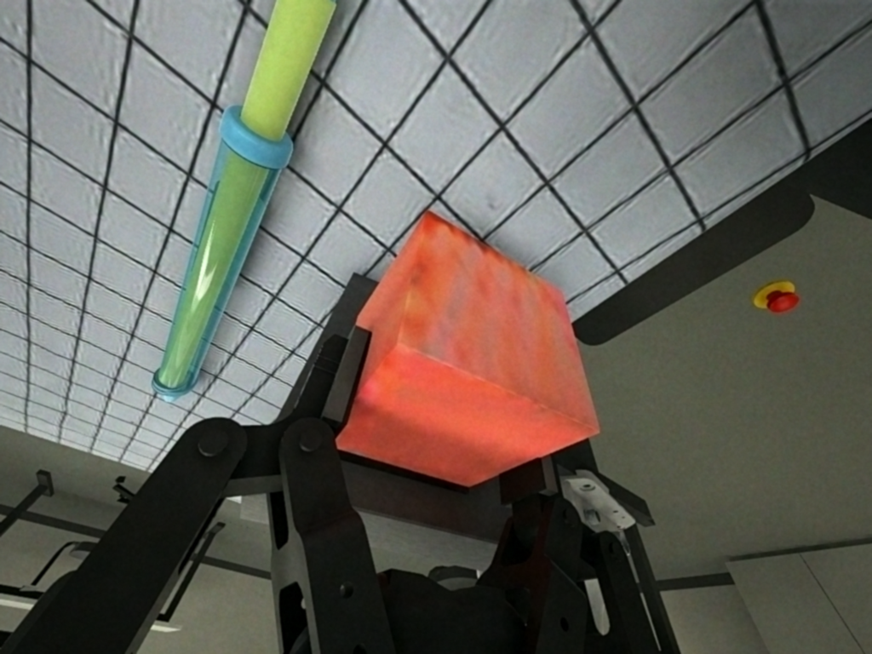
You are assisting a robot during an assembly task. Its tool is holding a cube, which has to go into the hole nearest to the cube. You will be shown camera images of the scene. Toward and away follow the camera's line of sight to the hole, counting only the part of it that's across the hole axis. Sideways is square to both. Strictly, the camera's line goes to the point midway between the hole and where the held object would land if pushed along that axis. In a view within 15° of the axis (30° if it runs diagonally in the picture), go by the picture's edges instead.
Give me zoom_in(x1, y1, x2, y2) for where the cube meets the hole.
zoom_in(250, 240, 620, 610)
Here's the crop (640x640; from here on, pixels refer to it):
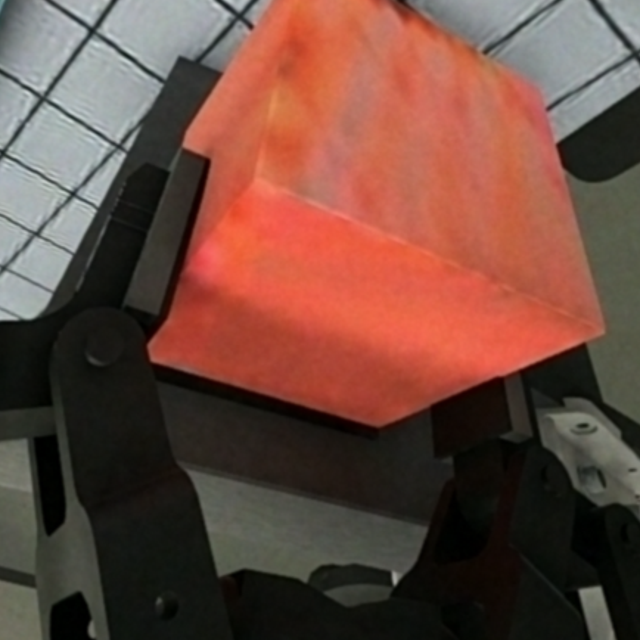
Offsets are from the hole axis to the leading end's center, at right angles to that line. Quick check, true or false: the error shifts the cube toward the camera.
True
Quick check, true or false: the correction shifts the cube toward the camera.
False
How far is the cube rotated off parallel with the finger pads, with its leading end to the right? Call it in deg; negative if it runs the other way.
-1
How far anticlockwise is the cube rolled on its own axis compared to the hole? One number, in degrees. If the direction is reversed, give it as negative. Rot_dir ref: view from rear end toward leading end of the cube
+2
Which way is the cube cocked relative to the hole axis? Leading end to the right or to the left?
Left
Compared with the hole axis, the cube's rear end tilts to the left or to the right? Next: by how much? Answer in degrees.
Right, 8°
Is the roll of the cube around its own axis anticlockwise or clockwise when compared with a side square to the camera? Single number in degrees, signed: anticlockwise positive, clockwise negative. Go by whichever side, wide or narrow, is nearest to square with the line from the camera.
+31
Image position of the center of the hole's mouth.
[270, 282]
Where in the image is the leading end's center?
[275, 268]
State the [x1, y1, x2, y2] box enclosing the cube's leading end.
[108, 131, 381, 431]
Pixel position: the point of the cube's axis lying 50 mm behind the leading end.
[376, 170]
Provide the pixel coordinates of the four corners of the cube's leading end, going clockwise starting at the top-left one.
[187, 131], [381, 217], [381, 431], [108, 350]
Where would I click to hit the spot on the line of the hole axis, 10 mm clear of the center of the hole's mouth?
[282, 264]
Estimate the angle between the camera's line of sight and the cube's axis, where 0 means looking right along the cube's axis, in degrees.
38°
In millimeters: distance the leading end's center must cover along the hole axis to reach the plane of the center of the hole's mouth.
10.8 mm
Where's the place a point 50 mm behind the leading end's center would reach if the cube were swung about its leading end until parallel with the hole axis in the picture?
[353, 150]
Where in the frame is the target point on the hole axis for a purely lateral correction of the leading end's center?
[283, 263]
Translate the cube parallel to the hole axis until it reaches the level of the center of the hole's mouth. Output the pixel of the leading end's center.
[262, 288]
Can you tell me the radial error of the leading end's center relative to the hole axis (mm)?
3.3 mm
